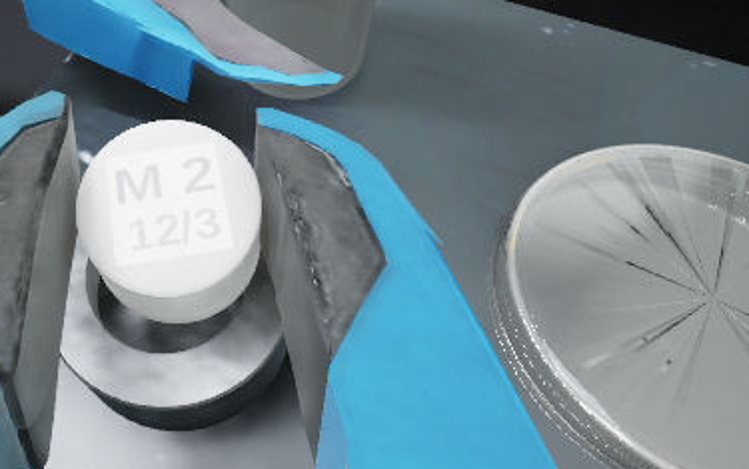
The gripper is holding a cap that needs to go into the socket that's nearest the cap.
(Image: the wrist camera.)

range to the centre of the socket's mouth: 16.3 cm
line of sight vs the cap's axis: 17 degrees
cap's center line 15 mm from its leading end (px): (171, 219)
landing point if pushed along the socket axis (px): (182, 258)
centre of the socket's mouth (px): (165, 269)
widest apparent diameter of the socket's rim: 165 px
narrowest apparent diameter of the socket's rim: 155 px
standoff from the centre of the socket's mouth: 13 mm
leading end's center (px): (176, 237)

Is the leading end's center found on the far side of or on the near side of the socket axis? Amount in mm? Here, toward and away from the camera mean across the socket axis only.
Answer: 2 mm to the far side

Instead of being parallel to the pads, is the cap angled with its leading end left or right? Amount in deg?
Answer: 1 degree right

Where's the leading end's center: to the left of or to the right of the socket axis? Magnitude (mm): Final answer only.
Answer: 5 mm right

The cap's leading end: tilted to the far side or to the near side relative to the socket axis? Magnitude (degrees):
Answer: 9 degrees to the far side

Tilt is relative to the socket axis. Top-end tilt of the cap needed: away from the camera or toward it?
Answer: The top end needs tilting 9° away from the camera.
